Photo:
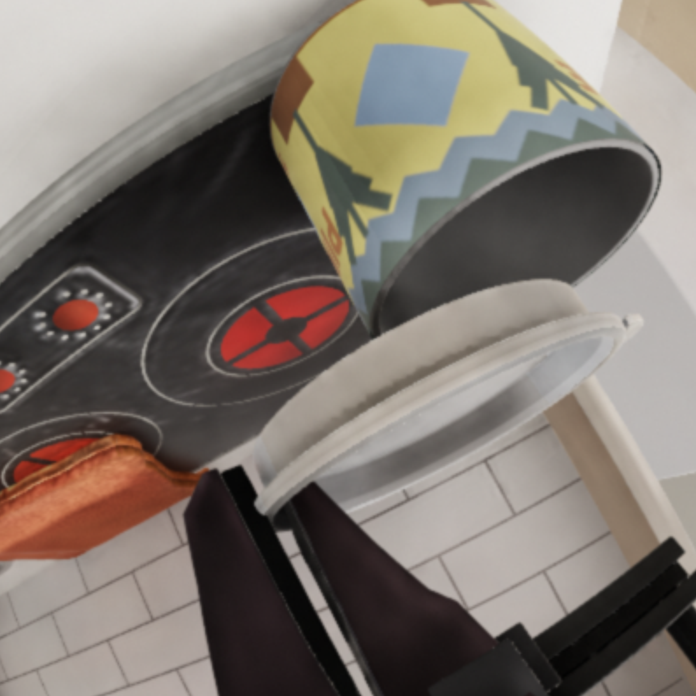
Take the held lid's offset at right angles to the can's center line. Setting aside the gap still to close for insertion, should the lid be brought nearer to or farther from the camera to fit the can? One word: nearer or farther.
farther

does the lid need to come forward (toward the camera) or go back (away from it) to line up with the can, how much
back, 9.8 mm

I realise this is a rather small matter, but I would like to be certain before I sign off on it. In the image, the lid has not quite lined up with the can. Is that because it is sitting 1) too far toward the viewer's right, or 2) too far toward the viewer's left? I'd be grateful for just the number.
2
